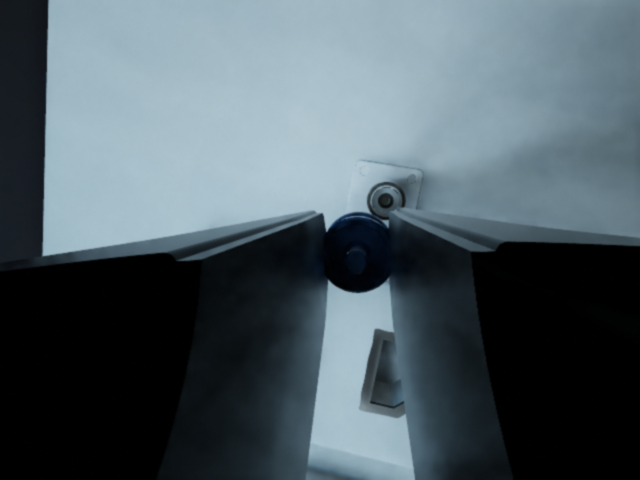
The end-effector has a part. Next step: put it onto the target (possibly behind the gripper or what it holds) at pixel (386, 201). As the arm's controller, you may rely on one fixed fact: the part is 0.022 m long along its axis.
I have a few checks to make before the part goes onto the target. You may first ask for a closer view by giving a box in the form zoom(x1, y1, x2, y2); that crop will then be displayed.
zoom(220, 140, 420, 340)
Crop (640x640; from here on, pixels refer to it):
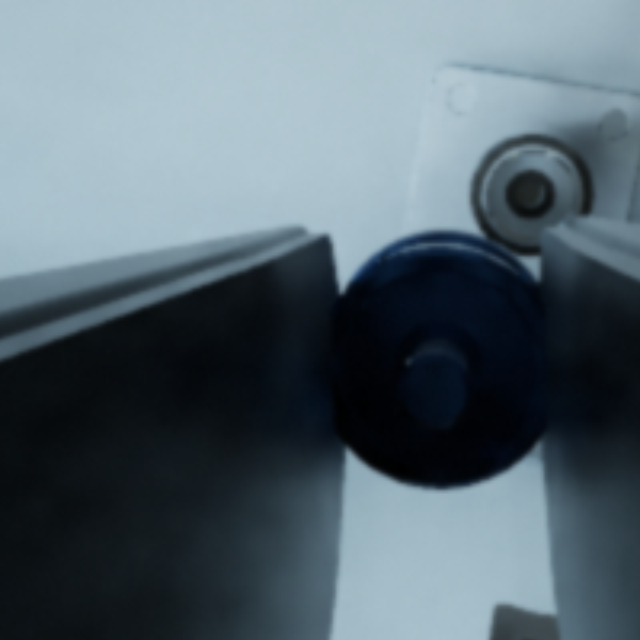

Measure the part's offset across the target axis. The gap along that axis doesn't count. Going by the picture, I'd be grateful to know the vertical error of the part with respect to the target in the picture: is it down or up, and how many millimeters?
Down, 9 mm

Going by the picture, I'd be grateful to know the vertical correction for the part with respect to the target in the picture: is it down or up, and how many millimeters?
Up, 9 mm

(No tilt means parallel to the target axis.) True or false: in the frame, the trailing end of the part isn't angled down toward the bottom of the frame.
True

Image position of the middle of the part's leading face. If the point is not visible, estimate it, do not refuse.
(443, 336)

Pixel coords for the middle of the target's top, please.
(531, 196)

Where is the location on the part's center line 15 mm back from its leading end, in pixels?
(437, 371)

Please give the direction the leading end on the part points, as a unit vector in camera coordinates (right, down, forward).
[0.13, -0.10, 0.99]

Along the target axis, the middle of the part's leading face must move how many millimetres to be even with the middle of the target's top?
Can't tell exactly from nearly end-on: about 0 to 9 mm. A look from the side would help.

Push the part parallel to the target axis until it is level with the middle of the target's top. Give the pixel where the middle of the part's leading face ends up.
(446, 318)
